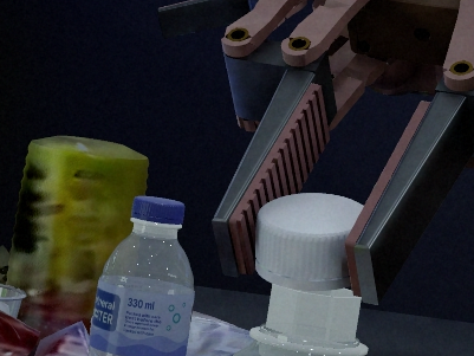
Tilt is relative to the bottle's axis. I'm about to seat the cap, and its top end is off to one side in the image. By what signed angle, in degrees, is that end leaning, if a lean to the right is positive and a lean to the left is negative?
-7°
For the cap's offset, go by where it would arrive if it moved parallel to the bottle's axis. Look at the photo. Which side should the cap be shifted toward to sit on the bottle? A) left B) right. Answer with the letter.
B
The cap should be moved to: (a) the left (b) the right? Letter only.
b
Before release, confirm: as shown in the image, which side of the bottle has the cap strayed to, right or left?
Left
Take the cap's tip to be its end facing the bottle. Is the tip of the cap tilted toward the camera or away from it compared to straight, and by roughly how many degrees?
Away from the camera, 17°
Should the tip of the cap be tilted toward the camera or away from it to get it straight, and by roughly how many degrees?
Toward the camera, 17°
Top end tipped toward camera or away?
toward
